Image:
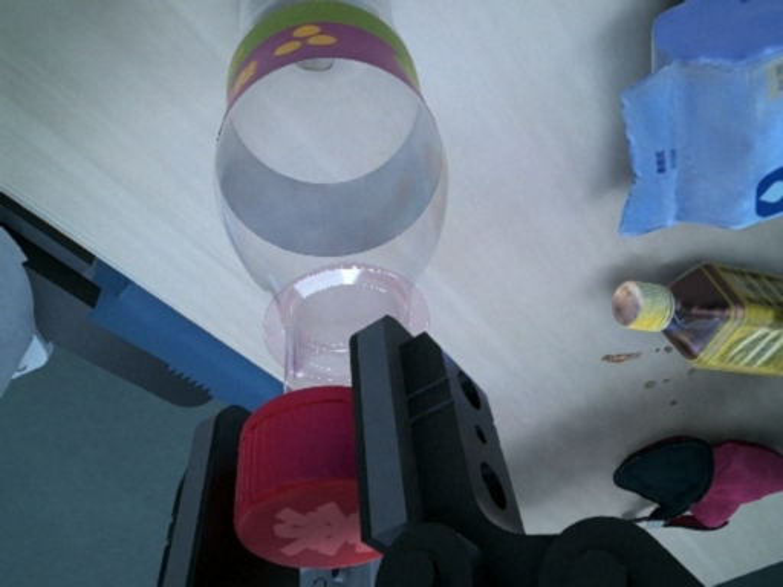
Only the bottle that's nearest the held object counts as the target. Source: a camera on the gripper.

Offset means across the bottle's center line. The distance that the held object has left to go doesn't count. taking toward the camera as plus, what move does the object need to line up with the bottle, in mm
+2 mm
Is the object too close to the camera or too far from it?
Too far
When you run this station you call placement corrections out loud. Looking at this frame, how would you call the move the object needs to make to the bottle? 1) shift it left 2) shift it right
2
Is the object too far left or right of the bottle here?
left
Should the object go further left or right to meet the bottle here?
right
